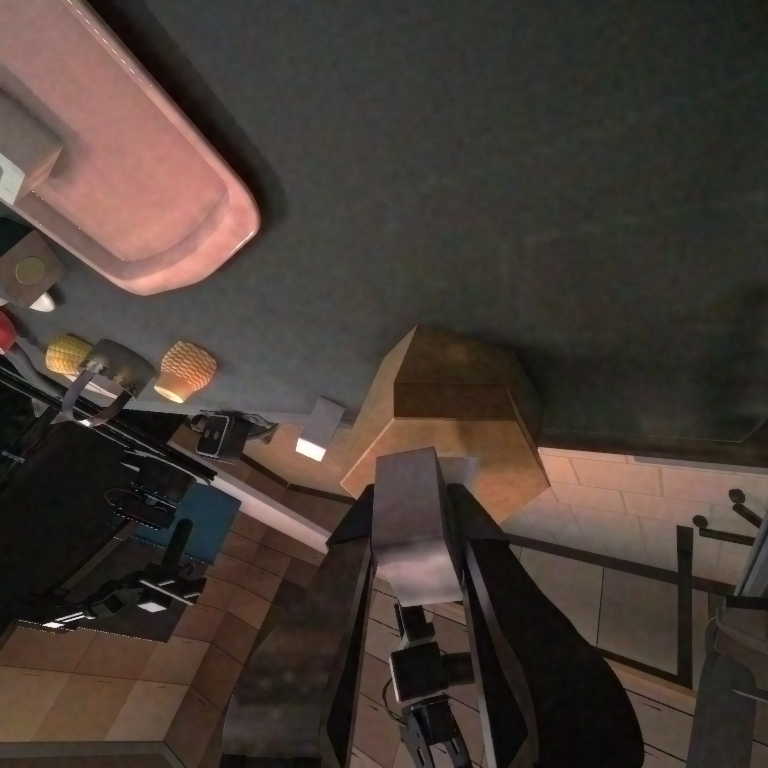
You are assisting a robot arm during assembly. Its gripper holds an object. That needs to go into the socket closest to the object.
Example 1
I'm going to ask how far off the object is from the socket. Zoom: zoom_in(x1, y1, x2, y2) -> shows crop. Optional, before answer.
zoom_in(230, 320, 560, 650)
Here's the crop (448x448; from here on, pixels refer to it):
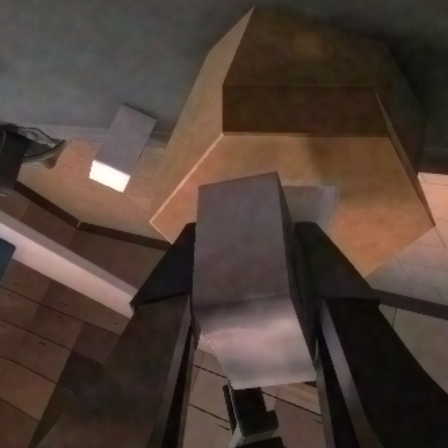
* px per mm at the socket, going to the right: 3.1
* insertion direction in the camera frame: [0.02, -0.62, 0.78]
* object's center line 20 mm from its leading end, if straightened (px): x=257, y=286
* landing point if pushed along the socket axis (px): x=250, y=179
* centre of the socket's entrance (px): x=292, y=224
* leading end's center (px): x=253, y=221

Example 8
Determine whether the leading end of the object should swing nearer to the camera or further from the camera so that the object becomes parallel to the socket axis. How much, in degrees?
3° nearer

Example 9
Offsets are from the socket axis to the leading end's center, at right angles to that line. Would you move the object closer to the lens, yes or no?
No

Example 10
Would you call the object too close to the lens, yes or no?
Yes

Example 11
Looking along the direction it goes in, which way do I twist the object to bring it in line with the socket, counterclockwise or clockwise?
Twist it 16° clockwise.

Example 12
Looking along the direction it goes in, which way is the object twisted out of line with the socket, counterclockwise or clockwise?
It's twisted 16° counterclockwise out of line.
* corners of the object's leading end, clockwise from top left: x=198, y=182, x=276, y=168, x=302, y=255, x=233, y=266

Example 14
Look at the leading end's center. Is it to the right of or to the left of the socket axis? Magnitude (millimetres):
11.5 mm left
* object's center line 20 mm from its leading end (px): x=256, y=283

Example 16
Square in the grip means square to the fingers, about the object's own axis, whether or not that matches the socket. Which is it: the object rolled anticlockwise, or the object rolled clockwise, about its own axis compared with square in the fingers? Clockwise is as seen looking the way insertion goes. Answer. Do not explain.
anticlockwise

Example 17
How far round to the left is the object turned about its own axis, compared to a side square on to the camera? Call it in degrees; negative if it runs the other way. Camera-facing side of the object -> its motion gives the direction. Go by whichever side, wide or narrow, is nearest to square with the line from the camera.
11
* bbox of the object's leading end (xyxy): [198, 168, 302, 266]
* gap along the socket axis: 15.4 mm
